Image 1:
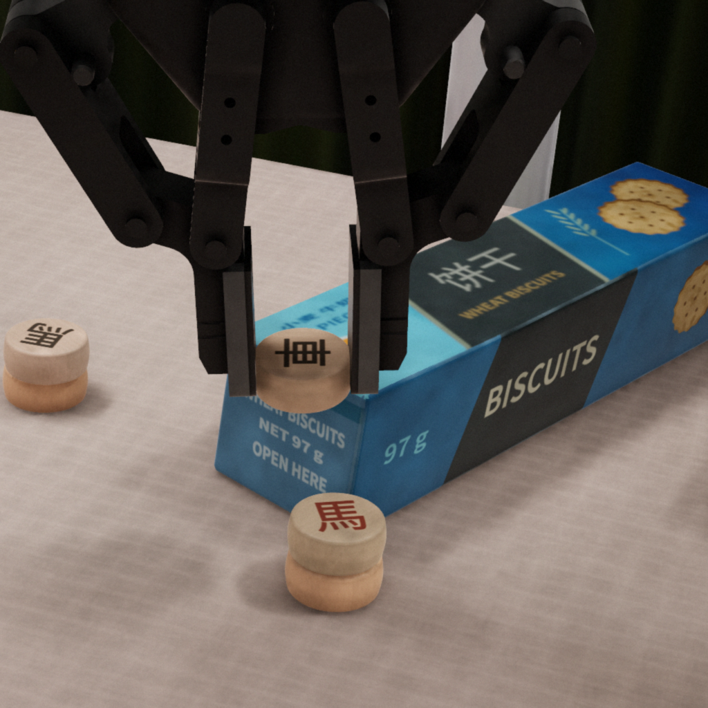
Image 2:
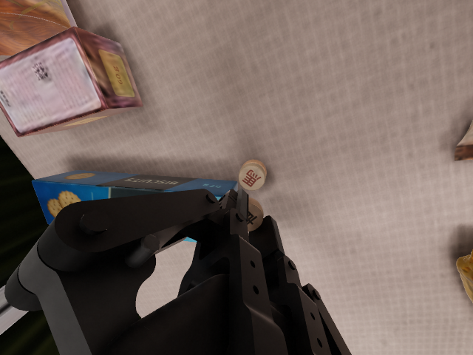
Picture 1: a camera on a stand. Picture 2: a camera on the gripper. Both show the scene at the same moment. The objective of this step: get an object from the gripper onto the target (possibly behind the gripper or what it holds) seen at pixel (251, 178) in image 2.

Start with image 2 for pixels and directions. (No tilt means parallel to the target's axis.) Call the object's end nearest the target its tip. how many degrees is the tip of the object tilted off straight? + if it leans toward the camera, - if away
-3°

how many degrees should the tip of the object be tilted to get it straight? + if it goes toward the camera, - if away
+3°

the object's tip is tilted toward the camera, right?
no

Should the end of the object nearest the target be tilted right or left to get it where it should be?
right

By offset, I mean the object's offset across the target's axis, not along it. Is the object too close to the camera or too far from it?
Too far

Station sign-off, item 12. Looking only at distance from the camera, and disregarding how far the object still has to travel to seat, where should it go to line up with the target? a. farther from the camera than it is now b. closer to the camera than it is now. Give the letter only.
b
